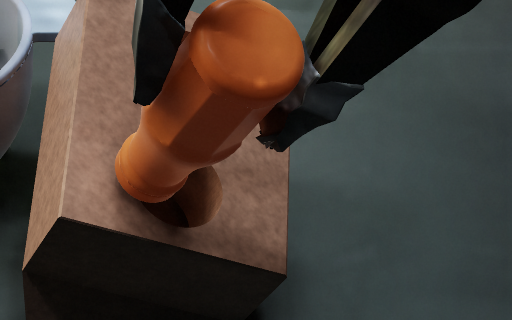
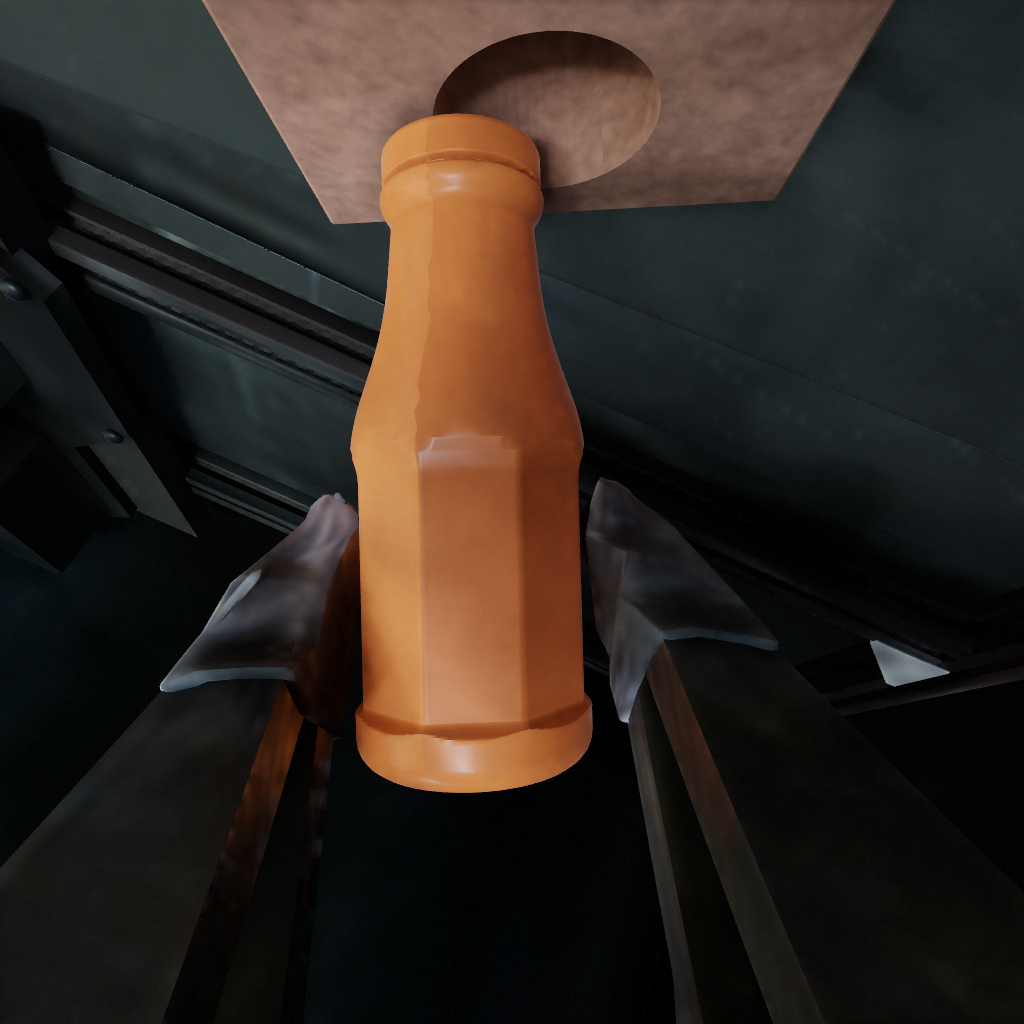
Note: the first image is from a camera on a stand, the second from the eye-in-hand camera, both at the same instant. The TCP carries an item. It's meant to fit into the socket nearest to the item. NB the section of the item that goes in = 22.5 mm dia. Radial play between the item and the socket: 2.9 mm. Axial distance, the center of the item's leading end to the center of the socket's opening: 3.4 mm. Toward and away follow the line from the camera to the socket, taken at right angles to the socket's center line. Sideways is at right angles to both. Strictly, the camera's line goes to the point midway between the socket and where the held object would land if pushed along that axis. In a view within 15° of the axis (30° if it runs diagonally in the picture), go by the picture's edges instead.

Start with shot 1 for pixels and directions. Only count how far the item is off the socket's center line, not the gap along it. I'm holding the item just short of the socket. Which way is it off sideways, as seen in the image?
Left.
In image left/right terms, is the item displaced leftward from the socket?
Yes
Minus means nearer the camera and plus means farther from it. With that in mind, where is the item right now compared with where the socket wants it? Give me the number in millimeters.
-5.7 mm
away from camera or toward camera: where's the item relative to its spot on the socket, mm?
toward camera, 5.7 mm
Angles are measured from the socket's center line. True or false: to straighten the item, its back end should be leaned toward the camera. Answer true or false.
false
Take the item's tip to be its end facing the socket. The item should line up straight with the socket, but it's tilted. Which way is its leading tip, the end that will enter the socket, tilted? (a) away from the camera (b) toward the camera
a
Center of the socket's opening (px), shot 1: [178, 184]
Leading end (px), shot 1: [147, 171]
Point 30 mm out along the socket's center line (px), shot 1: [219, 131]
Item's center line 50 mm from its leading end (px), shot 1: [214, 91]
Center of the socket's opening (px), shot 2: [545, 122]
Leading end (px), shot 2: [461, 157]
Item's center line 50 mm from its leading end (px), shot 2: [471, 549]
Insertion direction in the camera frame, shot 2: [-0.03, -0.99, 0.11]
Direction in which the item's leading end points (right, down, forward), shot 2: [-0.03, -1.00, 0.01]
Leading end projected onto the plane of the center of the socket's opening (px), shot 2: [460, 132]
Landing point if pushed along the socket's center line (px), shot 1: [142, 177]
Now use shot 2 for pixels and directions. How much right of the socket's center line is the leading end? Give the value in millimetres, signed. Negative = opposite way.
-10.9
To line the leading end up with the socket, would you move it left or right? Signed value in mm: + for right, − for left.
10.9
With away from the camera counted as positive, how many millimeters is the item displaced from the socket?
1.3 mm
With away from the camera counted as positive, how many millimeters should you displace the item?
-1.3 mm
